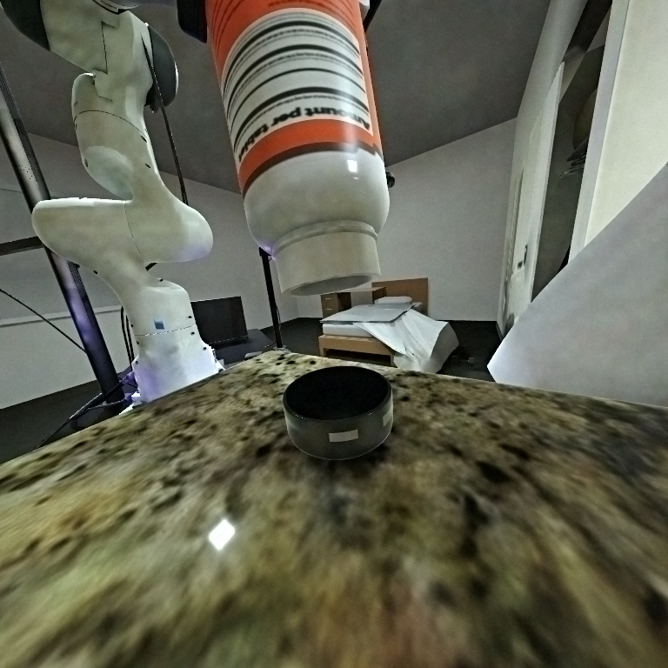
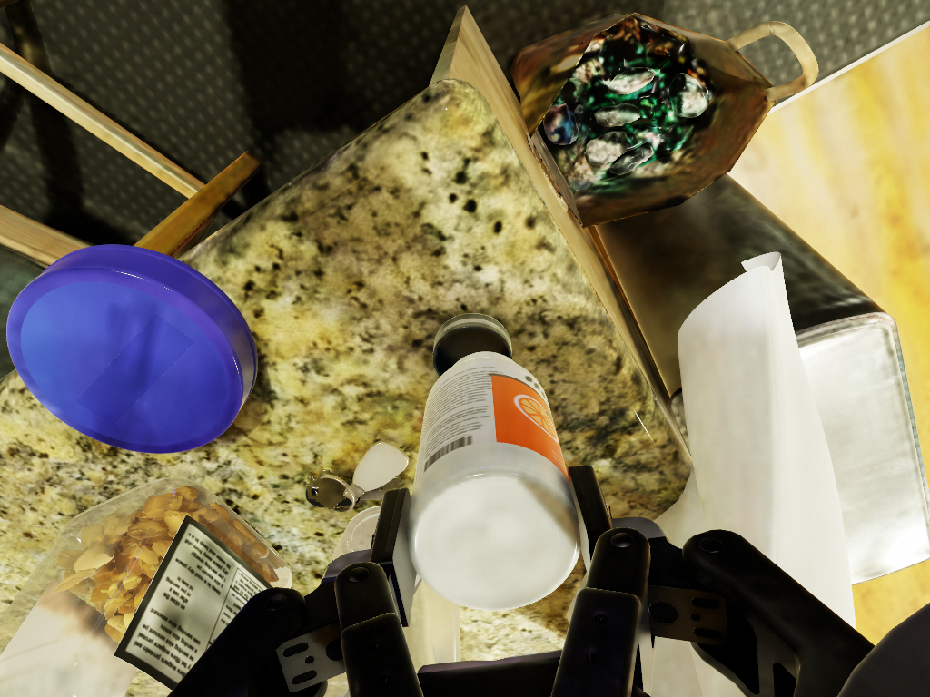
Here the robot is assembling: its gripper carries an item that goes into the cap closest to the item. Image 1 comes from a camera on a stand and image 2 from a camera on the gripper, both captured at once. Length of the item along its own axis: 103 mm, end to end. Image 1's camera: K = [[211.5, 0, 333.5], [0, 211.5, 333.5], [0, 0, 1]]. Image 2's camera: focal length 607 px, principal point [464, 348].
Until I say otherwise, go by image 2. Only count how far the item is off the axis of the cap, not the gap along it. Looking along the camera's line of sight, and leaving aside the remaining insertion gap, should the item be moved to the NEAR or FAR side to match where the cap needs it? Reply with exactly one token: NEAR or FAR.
FAR

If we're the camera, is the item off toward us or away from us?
toward us

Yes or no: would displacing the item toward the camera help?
No

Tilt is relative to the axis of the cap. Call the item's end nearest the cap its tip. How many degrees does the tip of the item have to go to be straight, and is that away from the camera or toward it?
12°, toward the camera

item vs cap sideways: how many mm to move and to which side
6 mm, left
